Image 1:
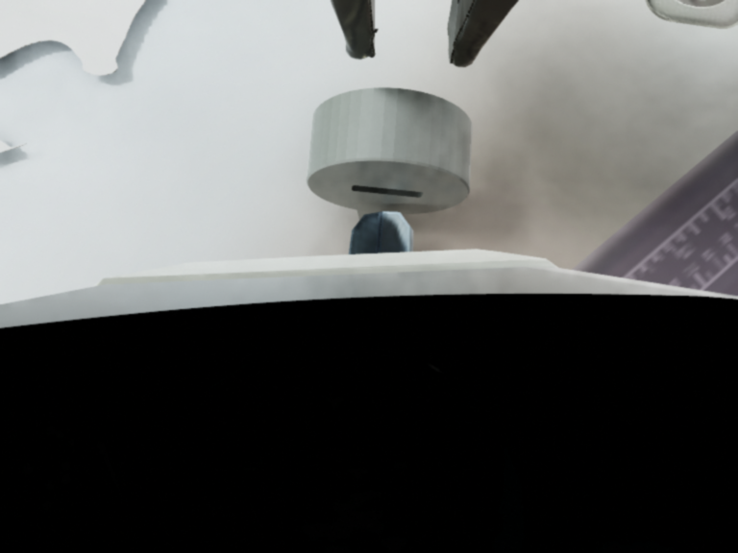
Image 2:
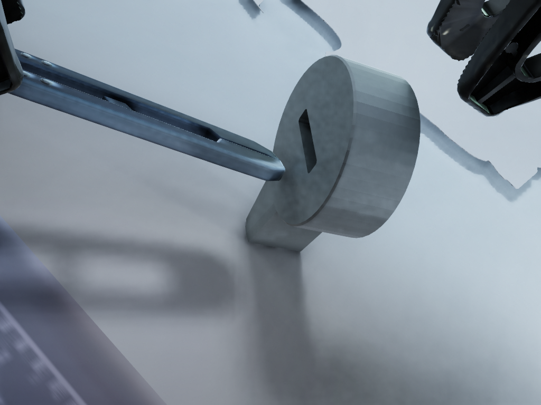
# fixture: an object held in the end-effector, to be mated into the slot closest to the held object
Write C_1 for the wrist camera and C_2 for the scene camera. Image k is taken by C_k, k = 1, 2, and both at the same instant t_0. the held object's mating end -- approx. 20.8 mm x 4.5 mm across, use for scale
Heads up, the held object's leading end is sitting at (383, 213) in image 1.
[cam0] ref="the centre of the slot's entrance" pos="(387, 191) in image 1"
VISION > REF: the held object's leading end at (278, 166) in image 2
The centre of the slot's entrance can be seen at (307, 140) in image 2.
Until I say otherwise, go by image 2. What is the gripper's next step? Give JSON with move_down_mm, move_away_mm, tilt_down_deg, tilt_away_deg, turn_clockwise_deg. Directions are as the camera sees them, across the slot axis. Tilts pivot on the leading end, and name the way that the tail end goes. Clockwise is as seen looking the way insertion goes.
{"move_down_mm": -9.5, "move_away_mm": -8.0, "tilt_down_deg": 6, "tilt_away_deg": 5, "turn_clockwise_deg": 25}
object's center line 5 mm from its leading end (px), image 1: (382, 227)
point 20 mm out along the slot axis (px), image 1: (382, 255)
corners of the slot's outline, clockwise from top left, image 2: (306, 107), (317, 162), (308, 174), (298, 120)
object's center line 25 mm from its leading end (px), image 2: (202, 139)
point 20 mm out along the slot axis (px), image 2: (242, 123)
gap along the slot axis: 3.4 mm
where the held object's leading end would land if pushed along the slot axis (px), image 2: (288, 169)
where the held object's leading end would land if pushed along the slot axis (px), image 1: (384, 203)
